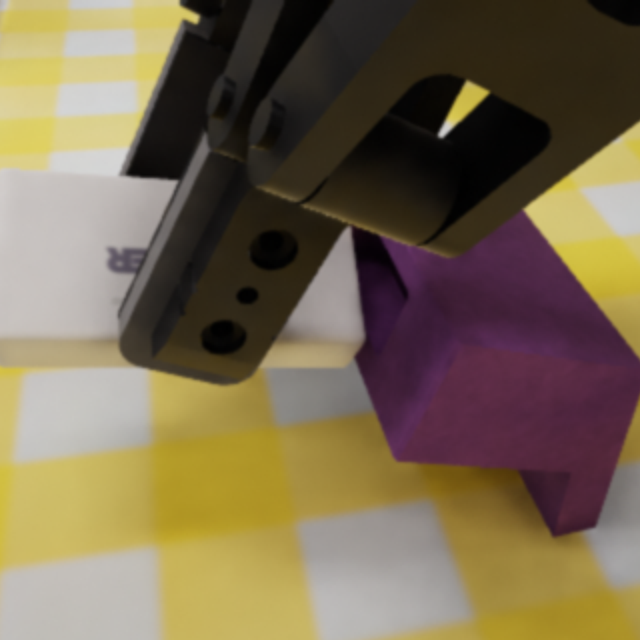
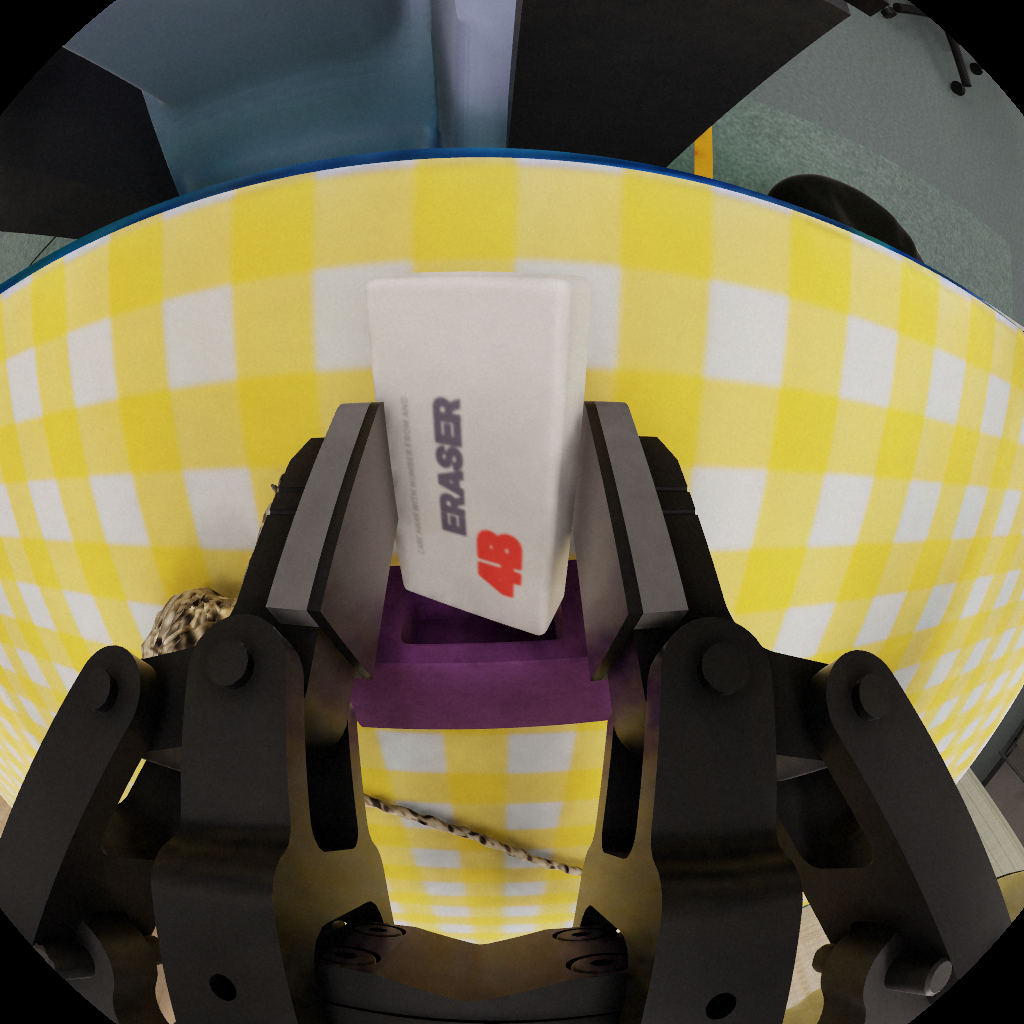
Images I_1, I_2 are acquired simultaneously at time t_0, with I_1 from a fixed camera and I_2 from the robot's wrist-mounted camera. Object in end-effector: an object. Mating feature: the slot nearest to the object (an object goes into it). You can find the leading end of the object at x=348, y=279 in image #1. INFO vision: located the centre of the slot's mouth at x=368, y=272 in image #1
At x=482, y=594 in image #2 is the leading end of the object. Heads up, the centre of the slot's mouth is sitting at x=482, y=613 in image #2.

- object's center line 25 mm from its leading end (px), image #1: x=211, y=274
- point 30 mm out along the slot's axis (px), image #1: x=207, y=244
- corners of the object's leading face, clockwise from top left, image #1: x=348, y=189, x=369, y=342, x=348, y=370, x=330, y=226
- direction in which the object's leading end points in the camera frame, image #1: [0.95, 0.00, 0.32]
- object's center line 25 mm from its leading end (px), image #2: x=478, y=486
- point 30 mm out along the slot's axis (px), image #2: x=471, y=500
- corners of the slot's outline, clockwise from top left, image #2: x=406, y=587, x=557, y=582, x=565, y=638, x=400, y=644
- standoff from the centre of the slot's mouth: 3 mm
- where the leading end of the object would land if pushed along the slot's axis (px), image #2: x=483, y=603
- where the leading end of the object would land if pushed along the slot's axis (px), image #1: x=363, y=282
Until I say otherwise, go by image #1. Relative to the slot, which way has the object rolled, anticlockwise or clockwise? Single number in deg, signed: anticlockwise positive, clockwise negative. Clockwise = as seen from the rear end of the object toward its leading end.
-26.5
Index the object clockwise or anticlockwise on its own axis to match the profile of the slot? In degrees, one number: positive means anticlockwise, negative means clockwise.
26.5
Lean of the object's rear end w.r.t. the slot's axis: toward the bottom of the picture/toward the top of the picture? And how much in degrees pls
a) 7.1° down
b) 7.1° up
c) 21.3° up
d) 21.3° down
a
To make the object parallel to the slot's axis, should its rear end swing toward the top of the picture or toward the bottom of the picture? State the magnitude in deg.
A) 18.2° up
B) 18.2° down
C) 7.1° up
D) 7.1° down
C
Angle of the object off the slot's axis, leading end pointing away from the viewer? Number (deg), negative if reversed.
-5.9
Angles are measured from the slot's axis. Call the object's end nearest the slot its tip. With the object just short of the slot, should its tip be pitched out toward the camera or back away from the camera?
Back away from the camera
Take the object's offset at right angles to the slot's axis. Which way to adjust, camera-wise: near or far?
Near.
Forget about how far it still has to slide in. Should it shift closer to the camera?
Yes
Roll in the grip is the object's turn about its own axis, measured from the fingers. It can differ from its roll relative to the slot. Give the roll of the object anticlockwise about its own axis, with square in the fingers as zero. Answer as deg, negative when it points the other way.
-24.8
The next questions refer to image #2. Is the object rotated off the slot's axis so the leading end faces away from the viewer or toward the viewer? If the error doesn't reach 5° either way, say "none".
toward
